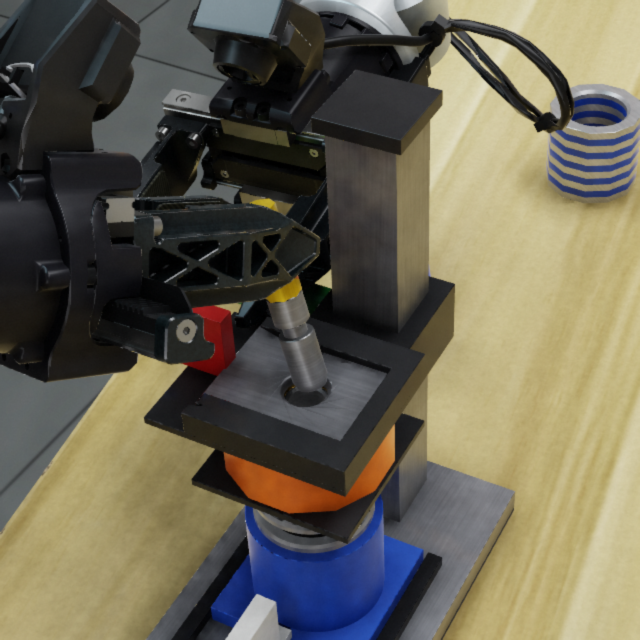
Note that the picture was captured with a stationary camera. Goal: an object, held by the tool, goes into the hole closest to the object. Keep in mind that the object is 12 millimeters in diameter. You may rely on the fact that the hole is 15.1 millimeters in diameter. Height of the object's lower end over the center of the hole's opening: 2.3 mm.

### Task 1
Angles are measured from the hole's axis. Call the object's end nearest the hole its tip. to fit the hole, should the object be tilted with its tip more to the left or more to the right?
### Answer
left

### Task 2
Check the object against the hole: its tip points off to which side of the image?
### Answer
Right

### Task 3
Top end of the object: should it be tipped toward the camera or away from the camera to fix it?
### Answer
toward

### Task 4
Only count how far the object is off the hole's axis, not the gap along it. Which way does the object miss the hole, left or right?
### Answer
right

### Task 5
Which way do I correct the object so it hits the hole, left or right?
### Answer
left
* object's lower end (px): x=312, y=384
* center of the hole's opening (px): x=305, y=388
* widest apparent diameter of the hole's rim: 49 px
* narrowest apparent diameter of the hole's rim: 33 px
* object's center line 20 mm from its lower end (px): x=296, y=333
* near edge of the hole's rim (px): x=306, y=406
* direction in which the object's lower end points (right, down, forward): [0.26, 0.86, 0.44]
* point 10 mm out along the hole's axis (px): x=303, y=367
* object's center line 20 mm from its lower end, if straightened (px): x=309, y=339
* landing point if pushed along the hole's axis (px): x=312, y=389
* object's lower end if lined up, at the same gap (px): x=305, y=384
